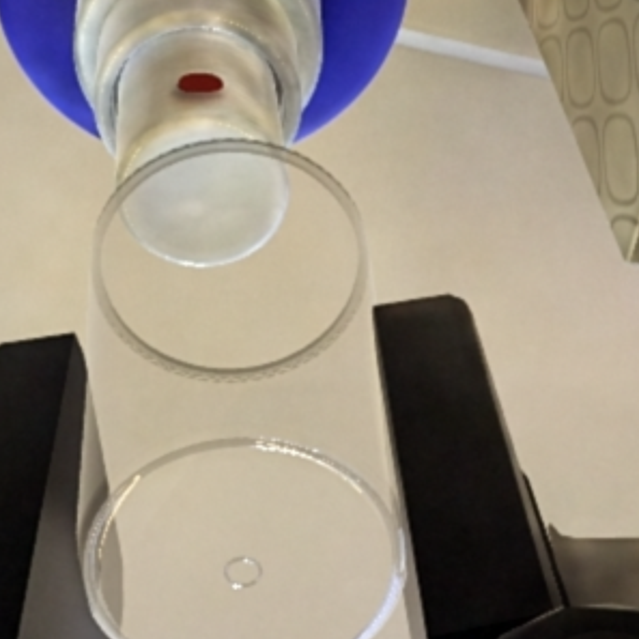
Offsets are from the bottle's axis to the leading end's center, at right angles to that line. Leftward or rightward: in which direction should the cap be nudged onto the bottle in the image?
Leftward
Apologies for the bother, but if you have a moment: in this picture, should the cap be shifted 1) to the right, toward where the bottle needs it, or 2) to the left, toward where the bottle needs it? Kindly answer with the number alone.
2
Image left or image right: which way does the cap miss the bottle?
Image right
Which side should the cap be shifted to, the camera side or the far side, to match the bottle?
The far side, 2 mm.
